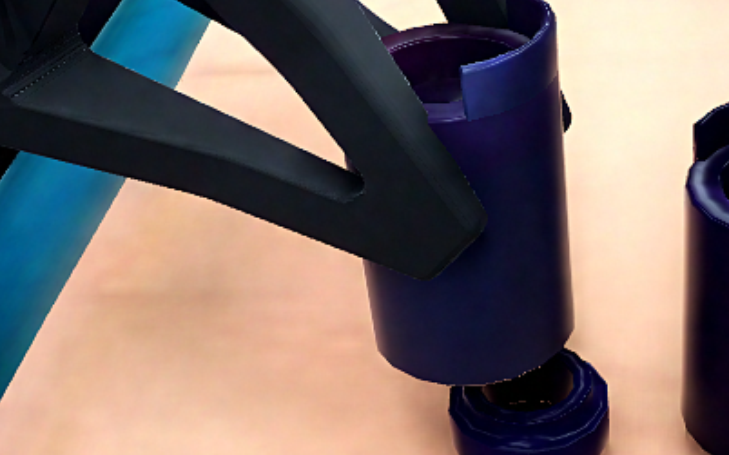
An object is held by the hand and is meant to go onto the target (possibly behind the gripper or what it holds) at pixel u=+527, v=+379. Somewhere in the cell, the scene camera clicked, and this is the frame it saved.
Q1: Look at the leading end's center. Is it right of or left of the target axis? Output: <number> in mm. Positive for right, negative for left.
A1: -7.4

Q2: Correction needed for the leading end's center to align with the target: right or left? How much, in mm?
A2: 7.4 mm right

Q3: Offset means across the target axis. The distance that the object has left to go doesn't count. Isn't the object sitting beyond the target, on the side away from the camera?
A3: Yes

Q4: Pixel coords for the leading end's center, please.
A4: [474, 325]

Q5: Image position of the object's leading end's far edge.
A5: [471, 268]

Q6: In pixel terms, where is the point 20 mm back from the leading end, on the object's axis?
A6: [461, 212]

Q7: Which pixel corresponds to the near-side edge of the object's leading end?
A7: [477, 389]

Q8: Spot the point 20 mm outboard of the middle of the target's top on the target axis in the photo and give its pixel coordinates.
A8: [520, 273]

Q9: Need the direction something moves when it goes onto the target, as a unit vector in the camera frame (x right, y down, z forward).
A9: [0.08, 0.83, 0.56]

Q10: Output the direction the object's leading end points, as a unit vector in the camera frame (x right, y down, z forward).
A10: [0.10, 0.84, 0.53]

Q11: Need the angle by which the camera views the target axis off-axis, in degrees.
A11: 50

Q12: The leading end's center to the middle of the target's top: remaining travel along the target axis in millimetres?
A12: 10.3 mm

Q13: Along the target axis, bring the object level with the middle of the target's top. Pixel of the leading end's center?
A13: [479, 377]
